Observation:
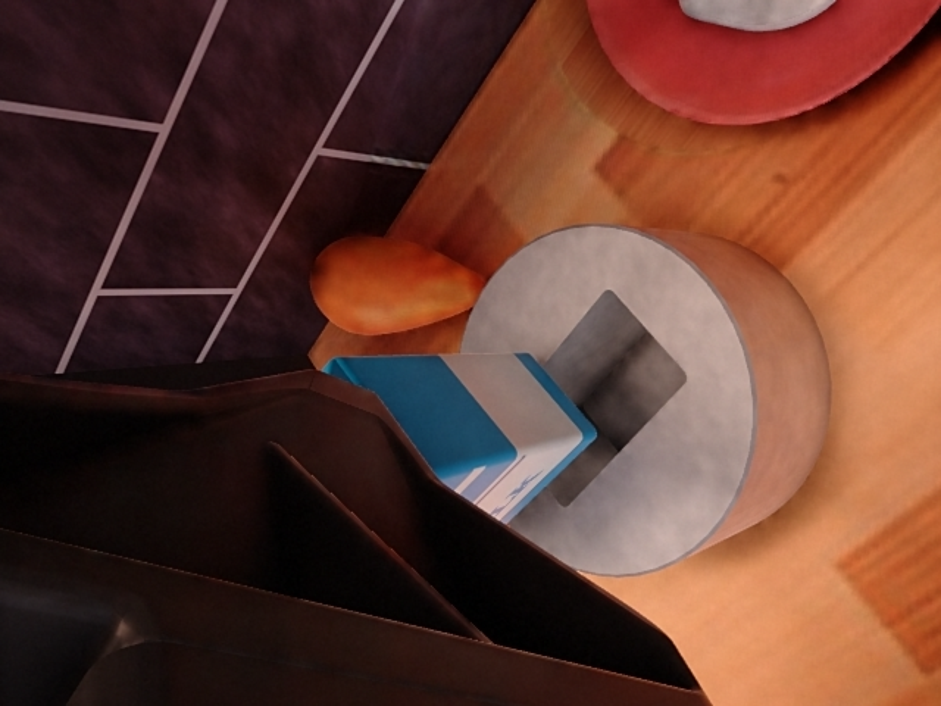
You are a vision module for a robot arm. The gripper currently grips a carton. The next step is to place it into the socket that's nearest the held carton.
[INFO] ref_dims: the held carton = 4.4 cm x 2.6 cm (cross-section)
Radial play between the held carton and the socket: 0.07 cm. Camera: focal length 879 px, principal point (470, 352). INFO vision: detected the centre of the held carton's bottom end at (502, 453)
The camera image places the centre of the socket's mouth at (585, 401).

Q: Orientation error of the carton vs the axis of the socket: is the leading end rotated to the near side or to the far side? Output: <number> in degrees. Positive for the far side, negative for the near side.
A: +13
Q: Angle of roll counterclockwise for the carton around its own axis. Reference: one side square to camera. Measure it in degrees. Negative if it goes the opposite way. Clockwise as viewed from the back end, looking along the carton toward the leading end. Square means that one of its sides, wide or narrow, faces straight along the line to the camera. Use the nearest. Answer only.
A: +28
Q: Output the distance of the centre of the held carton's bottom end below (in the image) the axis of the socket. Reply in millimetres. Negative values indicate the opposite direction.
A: +8
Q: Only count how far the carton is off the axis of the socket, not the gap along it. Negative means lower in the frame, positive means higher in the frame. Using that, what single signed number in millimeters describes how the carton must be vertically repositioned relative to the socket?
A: +8 mm
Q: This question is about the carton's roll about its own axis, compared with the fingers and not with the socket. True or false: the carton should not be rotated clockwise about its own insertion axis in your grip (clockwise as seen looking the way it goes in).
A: True
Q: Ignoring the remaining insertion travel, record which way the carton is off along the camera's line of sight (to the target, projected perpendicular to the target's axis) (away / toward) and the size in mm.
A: Away, 22 mm
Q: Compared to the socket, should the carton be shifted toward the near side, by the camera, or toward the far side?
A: Toward the near side, 22 mm.
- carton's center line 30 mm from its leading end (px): (437, 469)
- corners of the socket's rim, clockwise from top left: (608, 286), (690, 377), (564, 510), (497, 421)
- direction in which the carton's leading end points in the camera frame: [0.48, -0.01, 0.88]
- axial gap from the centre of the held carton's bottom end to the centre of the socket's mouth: 6 mm
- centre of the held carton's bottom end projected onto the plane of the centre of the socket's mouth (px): (517, 449)
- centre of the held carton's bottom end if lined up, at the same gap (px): (570, 404)
